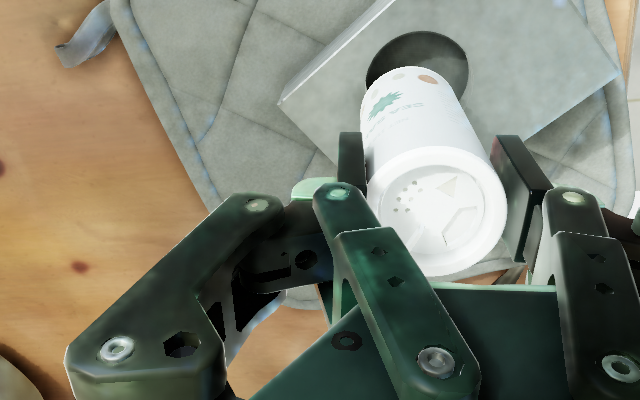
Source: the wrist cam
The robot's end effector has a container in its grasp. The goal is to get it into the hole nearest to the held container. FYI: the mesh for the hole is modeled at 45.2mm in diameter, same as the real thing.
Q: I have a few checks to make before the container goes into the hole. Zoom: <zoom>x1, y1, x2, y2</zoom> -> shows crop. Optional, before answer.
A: <zoom>270, 0, 580, 310</zoom>
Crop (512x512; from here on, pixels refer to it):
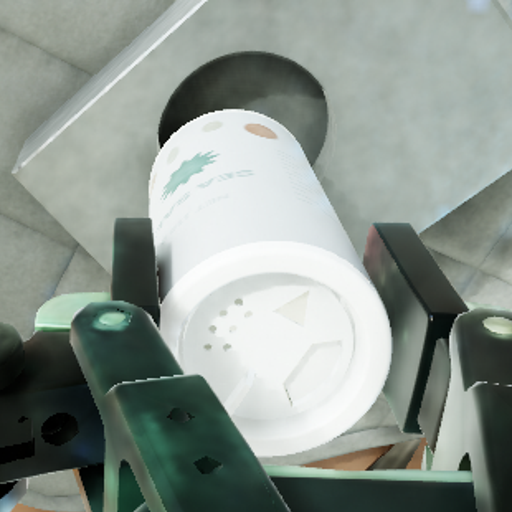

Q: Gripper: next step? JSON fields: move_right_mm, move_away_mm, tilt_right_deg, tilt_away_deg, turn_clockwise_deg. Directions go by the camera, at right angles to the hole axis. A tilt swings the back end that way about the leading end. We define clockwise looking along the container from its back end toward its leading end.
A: {"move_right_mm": 6.6, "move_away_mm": -9.8, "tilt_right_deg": -1, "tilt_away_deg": 1, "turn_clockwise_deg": 0}
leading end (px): (228, 187)
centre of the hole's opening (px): (245, 141)
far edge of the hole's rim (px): (261, 221)
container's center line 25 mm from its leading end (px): (236, 223)
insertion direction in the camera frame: [0.08, -0.49, 0.87]
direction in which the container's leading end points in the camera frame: [0.07, -0.47, 0.88]
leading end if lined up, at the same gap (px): (246, 145)
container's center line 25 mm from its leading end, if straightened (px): (235, 225)
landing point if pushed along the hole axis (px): (227, 183)
